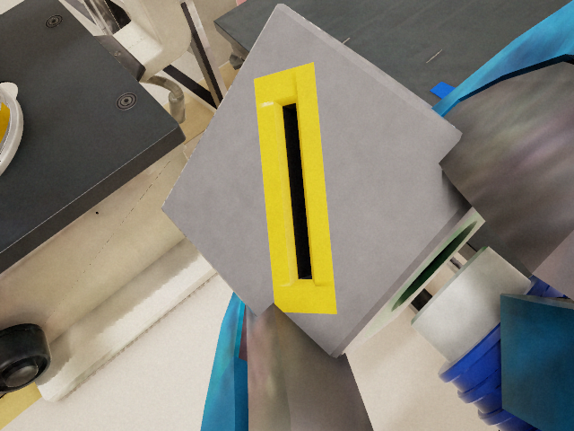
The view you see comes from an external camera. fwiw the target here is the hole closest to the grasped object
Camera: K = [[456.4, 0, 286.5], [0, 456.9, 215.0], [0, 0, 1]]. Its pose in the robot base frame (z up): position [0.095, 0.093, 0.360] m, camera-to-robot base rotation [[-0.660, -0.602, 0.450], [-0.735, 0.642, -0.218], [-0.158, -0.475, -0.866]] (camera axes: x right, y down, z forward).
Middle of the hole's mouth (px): (433, 266)
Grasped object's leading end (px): (446, 284)
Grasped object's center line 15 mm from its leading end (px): (488, 322)
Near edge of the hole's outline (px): (430, 263)
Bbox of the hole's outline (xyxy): [392, 221, 474, 308]
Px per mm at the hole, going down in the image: 3.4
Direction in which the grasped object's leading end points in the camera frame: [-0.67, -0.65, 0.36]
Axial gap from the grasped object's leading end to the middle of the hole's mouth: 6.1 mm
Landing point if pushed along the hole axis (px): (430, 270)

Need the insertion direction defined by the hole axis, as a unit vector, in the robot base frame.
[0.99, 0.00, 0.11]

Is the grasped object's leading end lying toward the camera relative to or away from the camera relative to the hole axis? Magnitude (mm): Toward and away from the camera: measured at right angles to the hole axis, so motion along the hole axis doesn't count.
Unclear from this view: somewhere between 15.0 mm toward and 5.0 mm away. I'd look again from closer, or from another side.

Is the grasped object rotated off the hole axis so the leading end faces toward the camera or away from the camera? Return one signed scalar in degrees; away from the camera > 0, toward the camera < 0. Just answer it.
+0.3

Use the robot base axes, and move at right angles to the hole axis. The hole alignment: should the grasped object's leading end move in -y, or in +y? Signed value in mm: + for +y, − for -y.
-0.5

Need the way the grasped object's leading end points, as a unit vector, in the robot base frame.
[0.99, -0.01, 0.11]
